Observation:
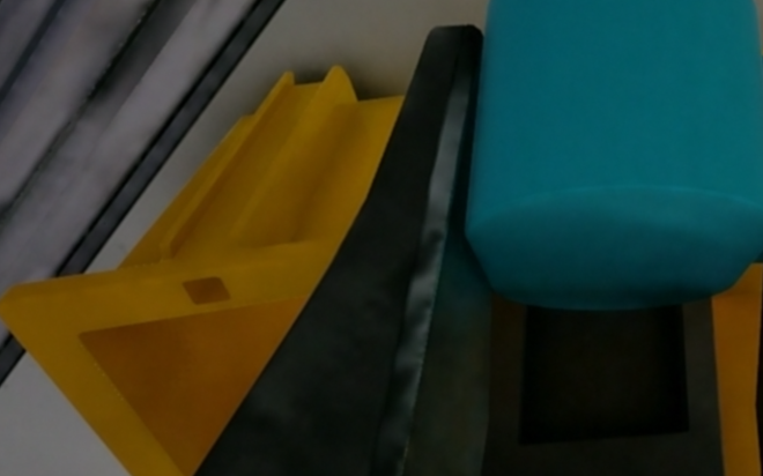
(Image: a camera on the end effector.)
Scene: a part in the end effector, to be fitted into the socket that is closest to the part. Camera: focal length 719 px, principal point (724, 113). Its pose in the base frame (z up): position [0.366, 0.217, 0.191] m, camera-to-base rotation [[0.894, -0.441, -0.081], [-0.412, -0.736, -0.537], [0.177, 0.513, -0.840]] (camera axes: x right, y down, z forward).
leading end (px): (614, 225)
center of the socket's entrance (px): (605, 360)
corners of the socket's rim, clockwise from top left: (524, 292), (681, 287), (689, 431), (517, 444)
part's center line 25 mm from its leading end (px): (620, 179)
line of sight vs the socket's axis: 10°
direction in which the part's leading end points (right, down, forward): [-0.17, 0.44, 0.88]
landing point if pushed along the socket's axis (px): (602, 309)

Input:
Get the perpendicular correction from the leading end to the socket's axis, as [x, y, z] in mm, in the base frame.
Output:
[-3.1, -6.0, 11.4]

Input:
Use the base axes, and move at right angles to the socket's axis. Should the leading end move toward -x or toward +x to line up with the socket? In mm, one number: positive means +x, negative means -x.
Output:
-3.1

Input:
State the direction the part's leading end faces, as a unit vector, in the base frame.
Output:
[-0.42, -0.73, -0.55]

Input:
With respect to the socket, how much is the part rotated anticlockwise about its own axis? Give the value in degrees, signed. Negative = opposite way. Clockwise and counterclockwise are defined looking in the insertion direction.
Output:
-1

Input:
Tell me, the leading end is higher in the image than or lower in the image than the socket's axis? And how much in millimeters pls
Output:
higher, 13.1 mm

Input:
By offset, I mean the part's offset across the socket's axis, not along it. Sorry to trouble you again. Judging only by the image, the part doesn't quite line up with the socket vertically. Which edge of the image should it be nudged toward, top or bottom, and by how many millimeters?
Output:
Bottom, 13.1 mm

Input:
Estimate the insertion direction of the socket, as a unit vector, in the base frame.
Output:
[-0.44, -0.74, -0.51]

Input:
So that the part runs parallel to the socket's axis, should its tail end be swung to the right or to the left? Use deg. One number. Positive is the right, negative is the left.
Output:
+1

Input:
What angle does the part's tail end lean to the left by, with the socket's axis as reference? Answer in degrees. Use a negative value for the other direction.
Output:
+1
